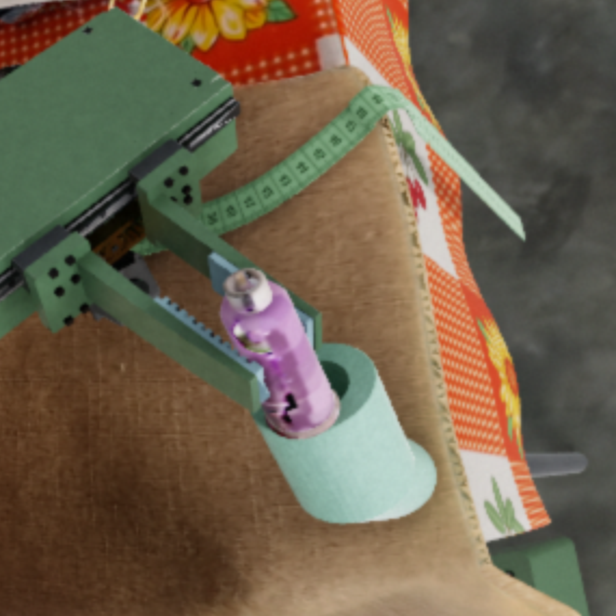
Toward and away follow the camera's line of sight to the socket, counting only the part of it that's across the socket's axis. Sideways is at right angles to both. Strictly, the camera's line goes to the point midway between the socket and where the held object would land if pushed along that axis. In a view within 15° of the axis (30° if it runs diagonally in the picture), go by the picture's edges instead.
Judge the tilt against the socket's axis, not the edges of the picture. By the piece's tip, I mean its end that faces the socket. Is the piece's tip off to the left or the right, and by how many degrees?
The left, 2°

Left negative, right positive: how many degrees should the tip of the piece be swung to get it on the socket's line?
2°

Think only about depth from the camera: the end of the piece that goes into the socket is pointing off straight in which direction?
Away from the camera

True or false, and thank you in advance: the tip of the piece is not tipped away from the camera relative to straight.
False

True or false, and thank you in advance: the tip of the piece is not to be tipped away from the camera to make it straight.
True

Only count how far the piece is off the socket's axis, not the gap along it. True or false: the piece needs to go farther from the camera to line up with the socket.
True

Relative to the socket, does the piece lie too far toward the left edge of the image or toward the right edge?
It lies too far toward the left edge.

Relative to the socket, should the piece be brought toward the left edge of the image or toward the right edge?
It should be brought toward the right edge.

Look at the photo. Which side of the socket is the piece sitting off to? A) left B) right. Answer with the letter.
A
